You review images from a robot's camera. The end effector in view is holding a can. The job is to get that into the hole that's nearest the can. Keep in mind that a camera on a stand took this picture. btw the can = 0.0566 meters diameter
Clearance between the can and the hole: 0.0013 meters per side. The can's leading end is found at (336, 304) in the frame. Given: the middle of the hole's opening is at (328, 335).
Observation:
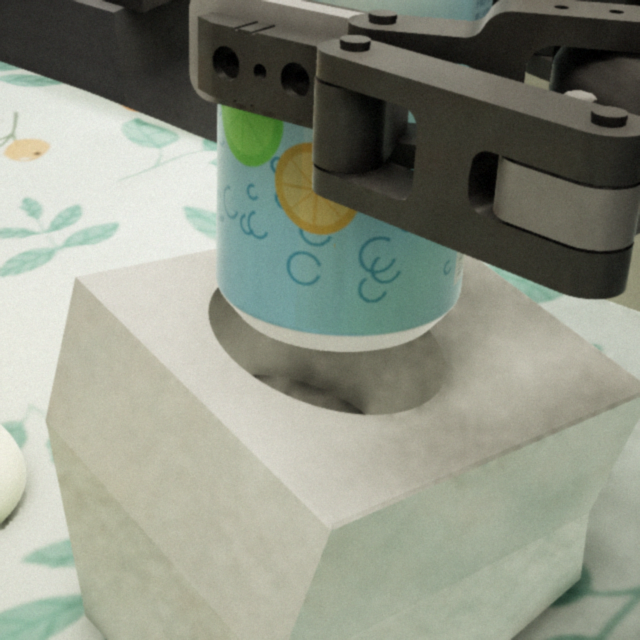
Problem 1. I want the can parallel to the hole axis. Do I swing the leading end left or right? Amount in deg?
left, 14 degrees
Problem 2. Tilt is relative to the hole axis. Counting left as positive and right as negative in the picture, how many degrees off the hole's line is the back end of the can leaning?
14°
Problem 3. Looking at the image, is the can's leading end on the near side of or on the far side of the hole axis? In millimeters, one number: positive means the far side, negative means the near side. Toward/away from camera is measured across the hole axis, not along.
-2.8
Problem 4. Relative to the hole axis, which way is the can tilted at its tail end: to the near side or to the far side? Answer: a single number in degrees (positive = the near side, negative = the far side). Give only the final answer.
-3
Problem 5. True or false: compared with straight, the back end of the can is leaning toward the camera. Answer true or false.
false
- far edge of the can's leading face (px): (352, 262)
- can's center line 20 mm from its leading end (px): (341, 225)
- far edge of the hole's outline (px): (348, 278)
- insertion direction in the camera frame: [-0.28, 0.81, 0.52]
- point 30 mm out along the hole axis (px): (365, 229)
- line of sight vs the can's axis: 64 degrees
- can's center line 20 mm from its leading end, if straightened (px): (361, 232)
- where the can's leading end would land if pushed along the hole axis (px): (324, 340)
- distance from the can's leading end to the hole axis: 2.9 mm
